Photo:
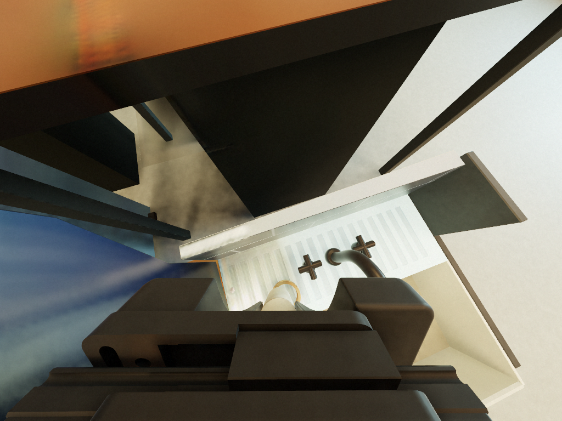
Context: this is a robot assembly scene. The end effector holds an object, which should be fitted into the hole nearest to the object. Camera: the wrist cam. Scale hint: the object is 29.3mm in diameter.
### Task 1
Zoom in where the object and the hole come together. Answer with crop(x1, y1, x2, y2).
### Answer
crop(230, 250, 330, 350)
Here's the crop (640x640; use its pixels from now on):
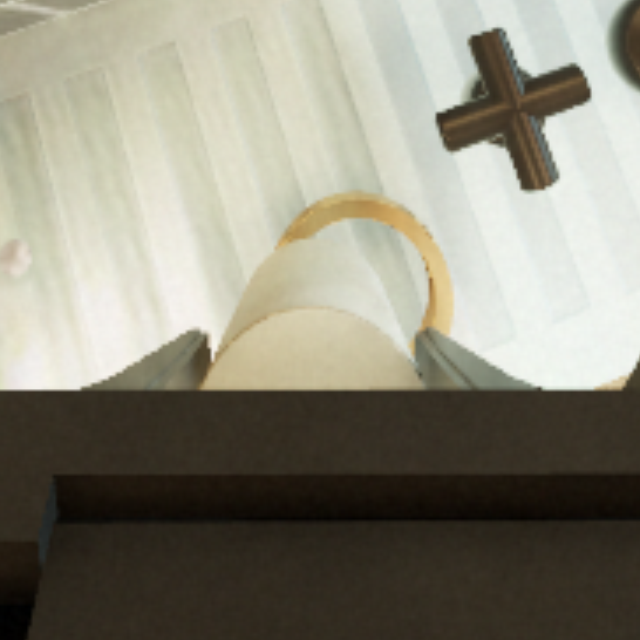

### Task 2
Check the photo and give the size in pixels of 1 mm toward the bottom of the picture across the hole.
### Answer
5.2

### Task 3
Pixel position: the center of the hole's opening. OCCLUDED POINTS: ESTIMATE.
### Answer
[359, 301]

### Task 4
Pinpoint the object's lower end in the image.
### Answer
[314, 320]

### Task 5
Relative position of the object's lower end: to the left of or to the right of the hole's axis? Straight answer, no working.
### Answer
left

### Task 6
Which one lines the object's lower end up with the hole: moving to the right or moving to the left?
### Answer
right

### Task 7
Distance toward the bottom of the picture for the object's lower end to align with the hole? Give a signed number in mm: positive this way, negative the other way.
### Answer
+0.7

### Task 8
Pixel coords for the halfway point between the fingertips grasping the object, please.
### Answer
[303, 356]

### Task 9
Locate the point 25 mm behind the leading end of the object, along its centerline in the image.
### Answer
[313, 344]

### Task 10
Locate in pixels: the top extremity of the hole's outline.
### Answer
[358, 218]

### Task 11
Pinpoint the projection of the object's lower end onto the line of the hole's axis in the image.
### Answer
[363, 324]

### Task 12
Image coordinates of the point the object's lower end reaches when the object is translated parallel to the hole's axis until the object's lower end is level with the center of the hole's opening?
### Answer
[314, 297]

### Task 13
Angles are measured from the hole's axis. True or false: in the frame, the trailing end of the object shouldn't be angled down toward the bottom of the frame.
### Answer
False

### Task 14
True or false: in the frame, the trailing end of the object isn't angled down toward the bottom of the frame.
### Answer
True
